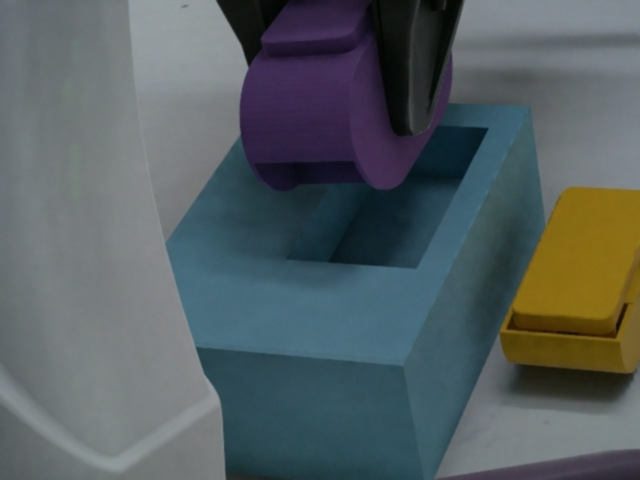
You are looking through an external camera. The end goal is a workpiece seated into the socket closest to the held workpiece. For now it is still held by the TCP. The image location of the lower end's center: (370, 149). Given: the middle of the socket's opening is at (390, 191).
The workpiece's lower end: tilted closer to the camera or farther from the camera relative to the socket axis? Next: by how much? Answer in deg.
closer, 1.1 deg
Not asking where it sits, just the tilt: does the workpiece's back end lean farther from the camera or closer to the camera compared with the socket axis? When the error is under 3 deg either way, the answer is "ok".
ok
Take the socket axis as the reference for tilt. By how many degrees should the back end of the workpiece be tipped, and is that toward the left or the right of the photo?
7.9°, toward the right.
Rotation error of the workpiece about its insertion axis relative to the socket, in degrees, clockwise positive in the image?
+4.0
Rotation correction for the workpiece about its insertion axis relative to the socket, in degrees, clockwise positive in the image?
-4.0
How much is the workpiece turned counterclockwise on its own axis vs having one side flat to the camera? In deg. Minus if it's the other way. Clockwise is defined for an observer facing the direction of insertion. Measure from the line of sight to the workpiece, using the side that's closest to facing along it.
-32.8
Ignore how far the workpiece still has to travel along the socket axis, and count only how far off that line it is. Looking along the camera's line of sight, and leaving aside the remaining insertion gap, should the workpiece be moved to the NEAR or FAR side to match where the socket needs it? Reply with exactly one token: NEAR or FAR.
NEAR
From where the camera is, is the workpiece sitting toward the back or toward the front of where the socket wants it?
back
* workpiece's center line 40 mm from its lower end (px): (325, 21)
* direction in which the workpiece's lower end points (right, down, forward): [0.30, 0.79, 0.53]
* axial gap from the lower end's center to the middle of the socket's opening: 12.8 mm
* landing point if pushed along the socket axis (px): (377, 189)
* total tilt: 8.0 deg
